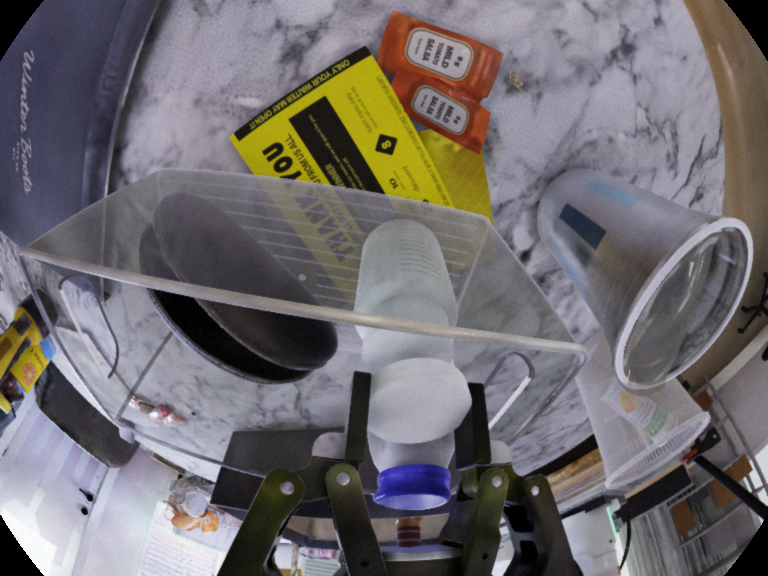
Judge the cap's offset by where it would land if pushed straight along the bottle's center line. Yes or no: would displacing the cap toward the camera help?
Yes
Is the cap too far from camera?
Yes
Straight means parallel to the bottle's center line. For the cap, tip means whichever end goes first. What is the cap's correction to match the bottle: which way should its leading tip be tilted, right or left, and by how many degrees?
Right, 3 degrees
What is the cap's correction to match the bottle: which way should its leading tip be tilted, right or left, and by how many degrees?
Right, 3 degrees
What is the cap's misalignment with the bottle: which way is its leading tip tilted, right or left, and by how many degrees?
Left, 3 degrees
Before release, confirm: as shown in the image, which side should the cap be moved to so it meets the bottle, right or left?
Left
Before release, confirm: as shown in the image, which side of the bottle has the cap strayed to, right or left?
Right
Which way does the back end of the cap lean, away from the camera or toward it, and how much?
Toward the camera, 5 degrees.
